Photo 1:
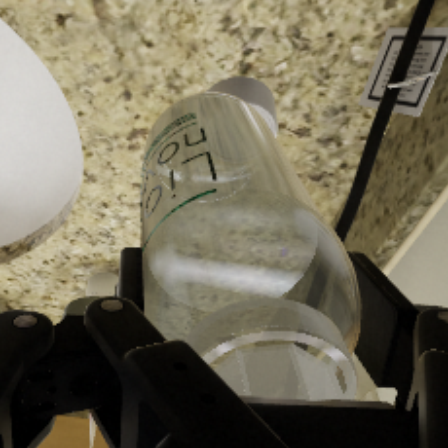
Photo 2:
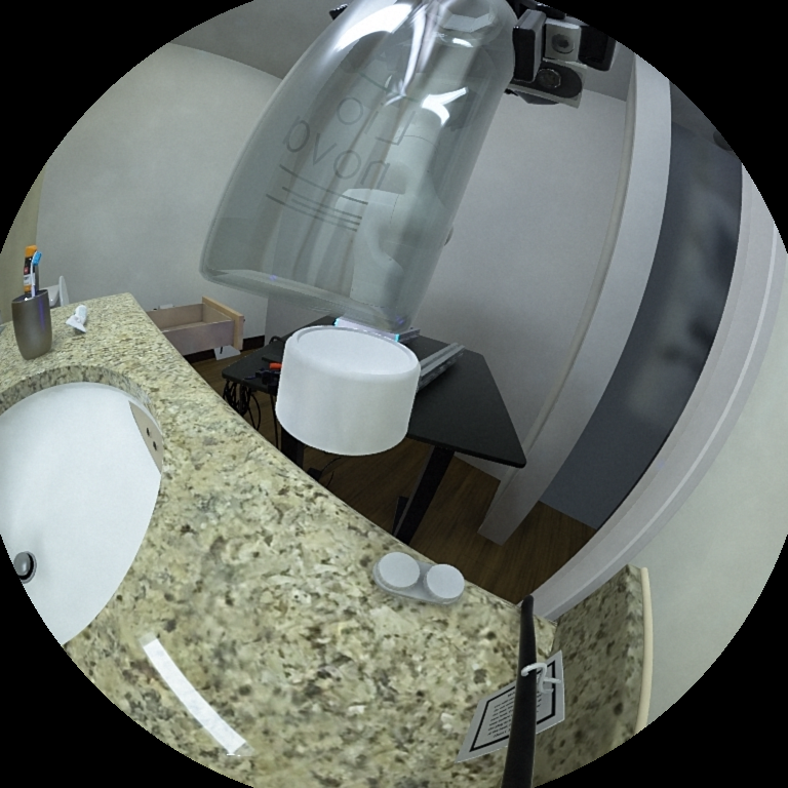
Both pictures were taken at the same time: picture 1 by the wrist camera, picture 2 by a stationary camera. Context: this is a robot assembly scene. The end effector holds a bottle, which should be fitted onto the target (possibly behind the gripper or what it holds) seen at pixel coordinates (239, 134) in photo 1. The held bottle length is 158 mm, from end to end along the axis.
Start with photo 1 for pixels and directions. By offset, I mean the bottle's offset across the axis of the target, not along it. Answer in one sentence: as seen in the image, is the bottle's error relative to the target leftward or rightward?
Its error is leftward.

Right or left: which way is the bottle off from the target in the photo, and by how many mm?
Left, 15.7 mm

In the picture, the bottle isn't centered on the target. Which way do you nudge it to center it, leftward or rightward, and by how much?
Rightward, 15.7 mm

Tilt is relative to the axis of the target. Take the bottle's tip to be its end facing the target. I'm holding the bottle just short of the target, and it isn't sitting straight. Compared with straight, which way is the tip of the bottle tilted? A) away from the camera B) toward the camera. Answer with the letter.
A

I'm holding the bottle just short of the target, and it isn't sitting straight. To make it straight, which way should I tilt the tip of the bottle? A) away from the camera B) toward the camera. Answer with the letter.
B

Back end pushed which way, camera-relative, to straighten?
Away from the camera.

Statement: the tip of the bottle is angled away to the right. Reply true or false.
false
